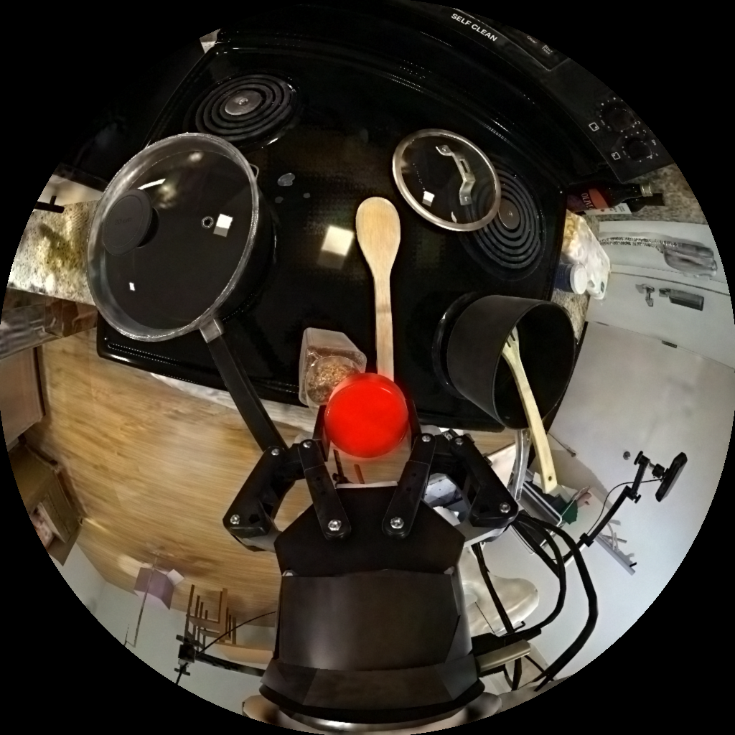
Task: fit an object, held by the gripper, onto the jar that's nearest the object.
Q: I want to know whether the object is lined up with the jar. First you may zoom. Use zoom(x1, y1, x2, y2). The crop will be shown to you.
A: zoom(260, 300, 450, 490)
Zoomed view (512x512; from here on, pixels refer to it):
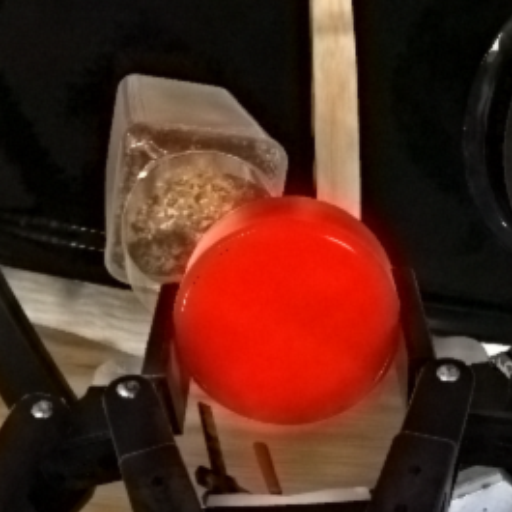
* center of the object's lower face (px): (289, 297)
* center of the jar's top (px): (209, 254)
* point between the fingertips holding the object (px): (289, 295)
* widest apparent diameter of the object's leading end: 210 px
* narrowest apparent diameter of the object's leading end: 192 px
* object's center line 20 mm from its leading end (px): (286, 329)
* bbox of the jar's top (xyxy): [124, 173, 292, 329]
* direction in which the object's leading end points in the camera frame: [0.03, -0.22, 0.97]
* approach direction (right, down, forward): [-0.24, -0.30, 0.92]
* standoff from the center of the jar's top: 25 mm
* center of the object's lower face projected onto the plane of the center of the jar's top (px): (269, 259)

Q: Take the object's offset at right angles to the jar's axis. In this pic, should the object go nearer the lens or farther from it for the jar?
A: Nearer

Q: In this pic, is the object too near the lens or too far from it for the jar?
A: Too far

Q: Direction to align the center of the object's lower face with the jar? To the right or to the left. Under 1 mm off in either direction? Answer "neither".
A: left

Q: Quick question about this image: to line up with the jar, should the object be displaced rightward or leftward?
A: It should be displaced leftward.

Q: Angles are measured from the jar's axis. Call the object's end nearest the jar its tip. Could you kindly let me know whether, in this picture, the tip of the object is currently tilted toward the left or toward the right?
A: The tip is tilted toward the right.

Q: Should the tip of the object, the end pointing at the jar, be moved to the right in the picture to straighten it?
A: No

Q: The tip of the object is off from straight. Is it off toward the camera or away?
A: away

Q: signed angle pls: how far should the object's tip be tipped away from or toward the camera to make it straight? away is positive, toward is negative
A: -10°
